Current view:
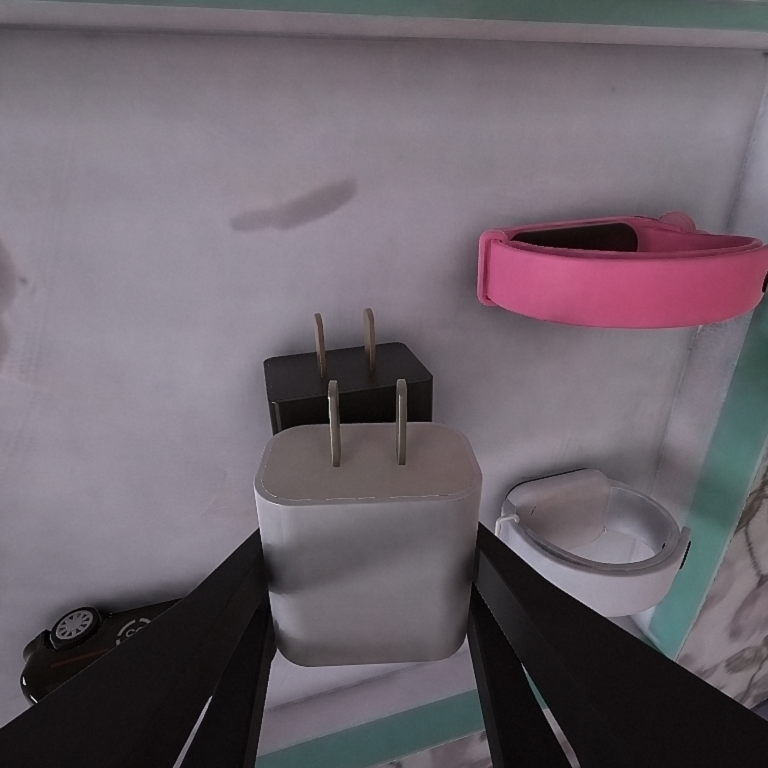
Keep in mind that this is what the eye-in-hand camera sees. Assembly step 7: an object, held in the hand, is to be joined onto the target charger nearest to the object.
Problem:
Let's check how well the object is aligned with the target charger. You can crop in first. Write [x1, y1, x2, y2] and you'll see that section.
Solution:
[160, 280, 510, 630]
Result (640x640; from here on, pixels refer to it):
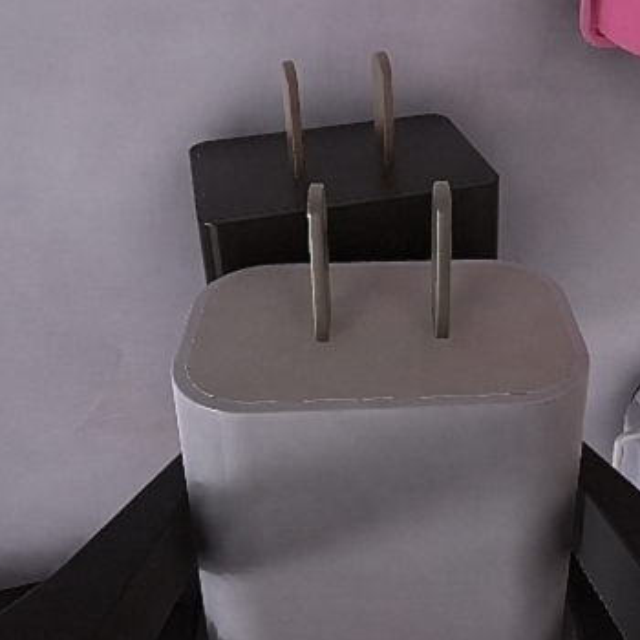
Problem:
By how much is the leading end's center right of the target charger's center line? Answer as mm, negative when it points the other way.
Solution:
0.4
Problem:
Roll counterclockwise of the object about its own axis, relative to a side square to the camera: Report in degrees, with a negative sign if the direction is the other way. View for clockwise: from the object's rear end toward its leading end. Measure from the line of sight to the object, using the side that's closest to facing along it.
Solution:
-1
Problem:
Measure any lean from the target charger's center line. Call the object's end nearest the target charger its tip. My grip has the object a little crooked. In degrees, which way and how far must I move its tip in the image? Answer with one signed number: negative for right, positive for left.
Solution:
12°
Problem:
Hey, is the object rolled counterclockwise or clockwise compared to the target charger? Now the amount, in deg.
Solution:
clockwise, 1°
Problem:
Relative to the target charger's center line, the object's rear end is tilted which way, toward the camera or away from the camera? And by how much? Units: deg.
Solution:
toward, 4°
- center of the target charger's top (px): [367, 366]
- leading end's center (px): [381, 398]
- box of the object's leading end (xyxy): [236, 257, 520, 520]
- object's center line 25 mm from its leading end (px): [386, 546]
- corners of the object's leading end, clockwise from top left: [236, 264], [520, 257], [504, 511], [261, 520]
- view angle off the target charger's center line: 39°
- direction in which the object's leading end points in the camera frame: [-0.05, -0.42, 0.91]
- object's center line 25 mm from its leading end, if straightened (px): [435, 542]
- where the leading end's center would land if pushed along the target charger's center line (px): [369, 364]
